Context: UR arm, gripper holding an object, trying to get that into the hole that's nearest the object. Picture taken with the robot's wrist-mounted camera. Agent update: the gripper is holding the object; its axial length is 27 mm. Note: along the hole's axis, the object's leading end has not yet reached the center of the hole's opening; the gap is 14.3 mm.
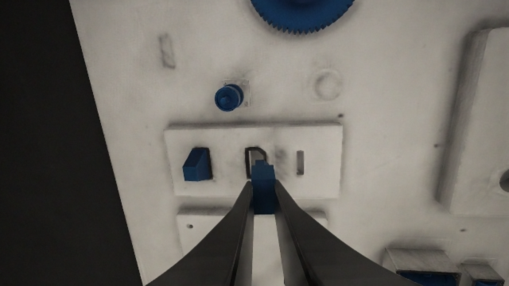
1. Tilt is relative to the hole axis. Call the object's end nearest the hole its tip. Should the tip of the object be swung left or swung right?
It should be swung right.
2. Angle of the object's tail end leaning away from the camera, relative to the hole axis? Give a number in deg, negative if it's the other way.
1
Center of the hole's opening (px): (256, 163)
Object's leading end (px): (262, 172)
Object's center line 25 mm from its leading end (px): (263, 195)
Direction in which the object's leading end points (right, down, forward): [0.00, -0.37, 0.93]
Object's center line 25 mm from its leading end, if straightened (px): (257, 193)
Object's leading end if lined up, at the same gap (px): (253, 172)
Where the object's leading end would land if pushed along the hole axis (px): (264, 162)
